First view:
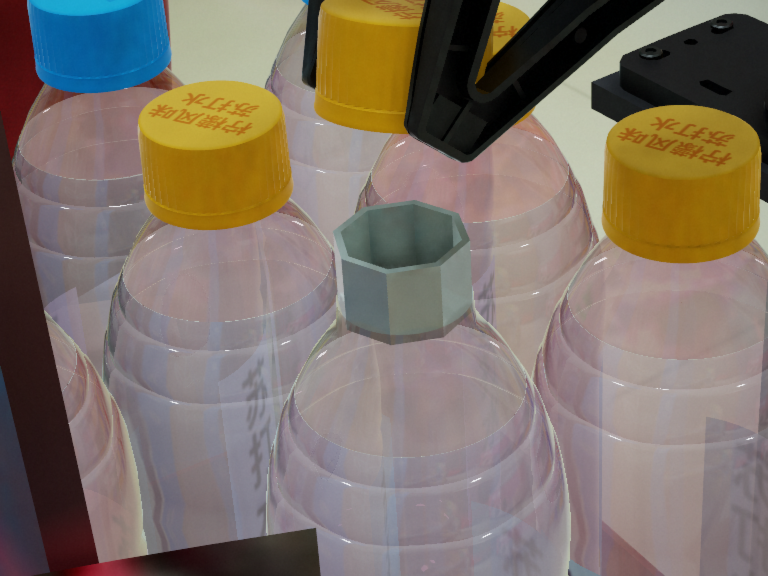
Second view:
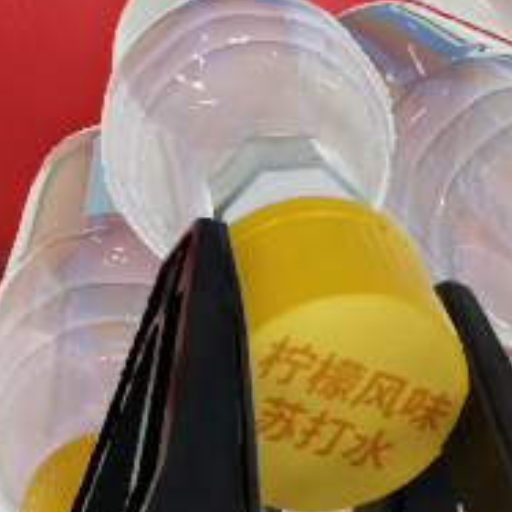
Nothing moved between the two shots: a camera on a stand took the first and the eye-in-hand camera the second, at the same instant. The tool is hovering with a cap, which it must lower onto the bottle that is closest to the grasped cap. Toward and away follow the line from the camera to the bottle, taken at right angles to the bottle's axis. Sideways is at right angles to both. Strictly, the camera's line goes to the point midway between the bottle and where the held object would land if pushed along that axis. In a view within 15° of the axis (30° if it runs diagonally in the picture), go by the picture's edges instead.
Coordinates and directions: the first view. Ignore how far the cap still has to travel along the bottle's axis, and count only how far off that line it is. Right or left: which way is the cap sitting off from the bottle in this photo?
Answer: right
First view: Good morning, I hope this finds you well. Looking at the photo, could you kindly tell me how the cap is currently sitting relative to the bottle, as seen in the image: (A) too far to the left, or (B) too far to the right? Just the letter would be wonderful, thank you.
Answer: B
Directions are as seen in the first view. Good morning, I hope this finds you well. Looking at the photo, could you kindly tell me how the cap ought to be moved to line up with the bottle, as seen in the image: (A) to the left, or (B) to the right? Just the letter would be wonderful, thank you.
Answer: A
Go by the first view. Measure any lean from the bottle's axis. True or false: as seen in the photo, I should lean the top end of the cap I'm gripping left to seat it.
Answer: True
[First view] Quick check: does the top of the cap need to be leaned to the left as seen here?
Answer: Yes.
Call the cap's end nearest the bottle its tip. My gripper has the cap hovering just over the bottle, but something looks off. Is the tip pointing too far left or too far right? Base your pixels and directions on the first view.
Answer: Too far left.
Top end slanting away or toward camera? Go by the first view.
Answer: away
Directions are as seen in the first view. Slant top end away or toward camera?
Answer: toward
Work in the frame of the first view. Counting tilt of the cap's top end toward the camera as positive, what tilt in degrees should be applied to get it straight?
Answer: 13°
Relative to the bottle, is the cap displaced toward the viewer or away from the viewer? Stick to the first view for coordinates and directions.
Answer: Toward the viewer
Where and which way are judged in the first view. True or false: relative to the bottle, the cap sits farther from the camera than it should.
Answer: False
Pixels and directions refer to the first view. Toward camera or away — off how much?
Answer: 3.4 mm toward the camera.
